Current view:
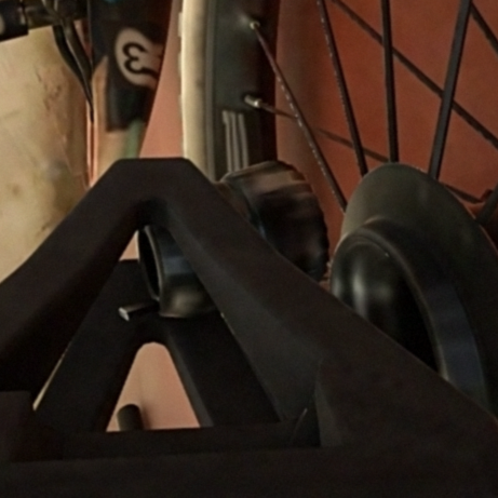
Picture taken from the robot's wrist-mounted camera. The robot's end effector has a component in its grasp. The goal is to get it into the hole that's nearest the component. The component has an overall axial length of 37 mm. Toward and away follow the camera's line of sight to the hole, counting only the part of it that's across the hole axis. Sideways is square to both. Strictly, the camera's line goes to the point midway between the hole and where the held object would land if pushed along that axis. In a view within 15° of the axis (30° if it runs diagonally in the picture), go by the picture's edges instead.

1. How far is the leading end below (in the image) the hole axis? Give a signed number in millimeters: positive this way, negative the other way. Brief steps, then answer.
Leading end at (302, 219), hole at (377, 345)
Gap along the axis ≈ 6.5 mm
Pushed straight in, it lands at (332, 214)
Its miss has a component of 136.3 px toward the top of the picture
Scale that way ≈ 6.02 px/mm
Offset = 136.3 / 6.02 = 22.6 mm
Final answer: -22.6
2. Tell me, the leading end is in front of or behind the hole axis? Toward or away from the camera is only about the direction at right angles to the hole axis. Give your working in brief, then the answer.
Leading end at (302, 219), hole at (377, 345)
Gap along the axis ≈ 6.5 mm
Pushed straight in, it lands at (332, 214)
Its miss has a component of 13.7 px away from the viewer
Scale that way ≈ 2.41 px/mm
Offset = 13.7 / 2.41 = 5.7 mm
Final answer: Behind
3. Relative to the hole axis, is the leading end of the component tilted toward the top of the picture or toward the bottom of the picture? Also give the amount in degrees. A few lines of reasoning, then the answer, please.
Leading end at (302, 219)
30 mm back along its center line: (153, 262)
If it were straight, that would be at (150, 243)
The difference has a component of 18.7 px toward the bottom of the picture
At about 6.04 px/mm, that's 18.7 / 6.04 = 3.1 mm
Its rear end leans asin(3.1 / 30) = 6° that way, so its leading end points toward the top of the picture
Final answer: Up, 6°
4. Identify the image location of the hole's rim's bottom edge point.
(406, 463)
